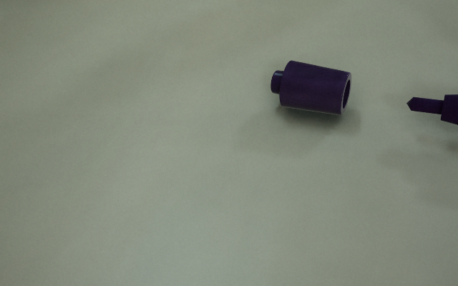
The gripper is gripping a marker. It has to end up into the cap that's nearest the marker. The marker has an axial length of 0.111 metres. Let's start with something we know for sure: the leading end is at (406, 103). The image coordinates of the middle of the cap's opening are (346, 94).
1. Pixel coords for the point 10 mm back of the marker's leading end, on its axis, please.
(436, 106)

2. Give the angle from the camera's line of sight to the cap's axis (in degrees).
81

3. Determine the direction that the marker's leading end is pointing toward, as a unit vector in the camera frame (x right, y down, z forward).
[-0.90, -0.16, 0.40]

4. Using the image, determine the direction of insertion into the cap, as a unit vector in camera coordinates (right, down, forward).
[-0.91, -0.21, 0.36]

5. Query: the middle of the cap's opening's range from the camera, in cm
18.7 cm

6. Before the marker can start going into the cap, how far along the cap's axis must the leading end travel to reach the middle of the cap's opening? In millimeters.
22 mm

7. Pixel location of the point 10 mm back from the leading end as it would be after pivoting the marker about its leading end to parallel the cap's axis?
(436, 108)

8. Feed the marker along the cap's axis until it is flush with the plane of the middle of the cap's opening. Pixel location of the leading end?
(345, 92)

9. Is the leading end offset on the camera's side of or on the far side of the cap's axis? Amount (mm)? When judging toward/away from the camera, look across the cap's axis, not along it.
Unclear from this view: somewhere between 10 mm to the camera's side and 1 mm to the far side. I'd look again from closer, or from another side.

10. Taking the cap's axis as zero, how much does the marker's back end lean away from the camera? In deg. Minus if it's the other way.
-2
